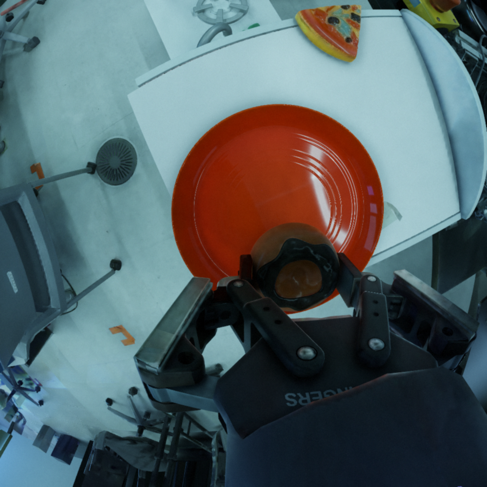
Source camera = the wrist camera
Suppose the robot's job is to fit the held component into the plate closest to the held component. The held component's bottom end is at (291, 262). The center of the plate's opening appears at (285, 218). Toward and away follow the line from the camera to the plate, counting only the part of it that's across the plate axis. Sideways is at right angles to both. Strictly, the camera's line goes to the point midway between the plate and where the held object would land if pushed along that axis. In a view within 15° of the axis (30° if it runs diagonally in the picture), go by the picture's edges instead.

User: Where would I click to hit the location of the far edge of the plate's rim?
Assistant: (329, 298)
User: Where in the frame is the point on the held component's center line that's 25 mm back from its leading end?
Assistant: (299, 281)
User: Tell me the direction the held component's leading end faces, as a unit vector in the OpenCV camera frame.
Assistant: [-0.02, -0.41, 0.91]
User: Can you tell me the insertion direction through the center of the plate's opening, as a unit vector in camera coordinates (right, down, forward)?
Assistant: [-0.01, -0.33, 0.94]
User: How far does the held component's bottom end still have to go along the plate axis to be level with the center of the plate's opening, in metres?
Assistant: Unclear from this far: probably 0.0270 to 0.0480 m. A closer look would settle it.
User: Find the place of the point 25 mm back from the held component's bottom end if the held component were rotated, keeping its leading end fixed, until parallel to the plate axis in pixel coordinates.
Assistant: (298, 278)
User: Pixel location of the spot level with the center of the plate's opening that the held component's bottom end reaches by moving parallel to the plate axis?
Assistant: (283, 246)
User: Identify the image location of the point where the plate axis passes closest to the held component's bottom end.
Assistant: (294, 229)
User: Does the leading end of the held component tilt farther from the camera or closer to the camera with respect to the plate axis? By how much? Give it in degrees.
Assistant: closer, 4°
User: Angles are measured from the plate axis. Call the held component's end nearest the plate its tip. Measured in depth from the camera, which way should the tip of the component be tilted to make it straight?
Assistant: Away from the camera
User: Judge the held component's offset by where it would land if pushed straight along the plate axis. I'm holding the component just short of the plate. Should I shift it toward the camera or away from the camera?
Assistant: I should shift it toward the camera.
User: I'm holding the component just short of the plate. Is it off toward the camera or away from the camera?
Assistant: It's off away from the camera.
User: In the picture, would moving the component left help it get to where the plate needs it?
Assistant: No
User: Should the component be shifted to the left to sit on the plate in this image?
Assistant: No
